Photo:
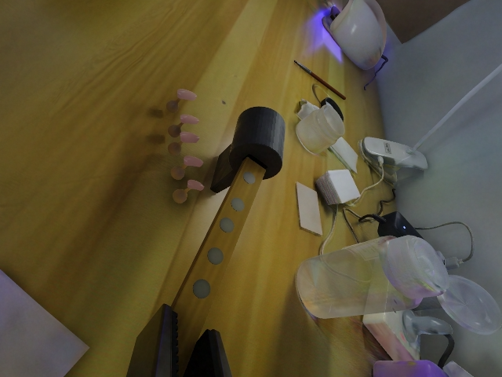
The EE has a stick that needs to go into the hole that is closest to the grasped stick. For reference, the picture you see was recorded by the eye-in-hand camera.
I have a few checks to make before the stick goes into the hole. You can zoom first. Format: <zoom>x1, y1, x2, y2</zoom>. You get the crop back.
<zoom>200, 130, 310, 240</zoom>
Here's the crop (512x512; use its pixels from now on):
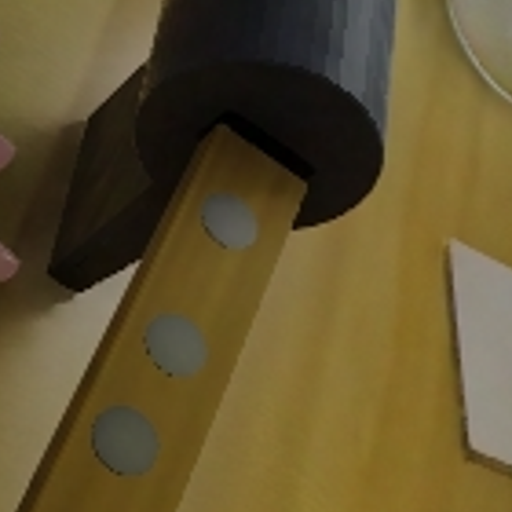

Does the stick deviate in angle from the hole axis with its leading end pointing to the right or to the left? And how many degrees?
right, 11°

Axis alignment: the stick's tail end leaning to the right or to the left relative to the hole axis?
left

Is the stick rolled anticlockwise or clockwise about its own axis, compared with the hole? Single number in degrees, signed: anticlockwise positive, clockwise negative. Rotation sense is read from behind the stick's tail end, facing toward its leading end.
+9

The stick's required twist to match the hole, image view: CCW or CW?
CW

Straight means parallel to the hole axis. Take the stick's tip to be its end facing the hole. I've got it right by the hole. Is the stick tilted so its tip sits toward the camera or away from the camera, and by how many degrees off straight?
Tip away from the camera, 4°

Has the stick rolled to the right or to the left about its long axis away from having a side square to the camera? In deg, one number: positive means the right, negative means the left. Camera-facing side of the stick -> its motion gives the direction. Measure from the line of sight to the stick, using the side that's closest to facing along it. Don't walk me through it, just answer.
+15
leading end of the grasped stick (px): [253, 163]
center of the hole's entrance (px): [257, 152]
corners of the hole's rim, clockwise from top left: [192, 135], [230, 107], [320, 170], [282, 195]
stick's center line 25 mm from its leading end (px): [204, 273]
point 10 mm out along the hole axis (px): [249, 199]
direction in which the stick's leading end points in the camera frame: [0.30, -0.71, 0.64]
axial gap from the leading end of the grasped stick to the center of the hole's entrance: 2 mm
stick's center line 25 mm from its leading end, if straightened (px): [233, 288]
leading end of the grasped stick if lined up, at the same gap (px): [255, 163]
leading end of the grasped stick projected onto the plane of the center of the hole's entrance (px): [255, 153]
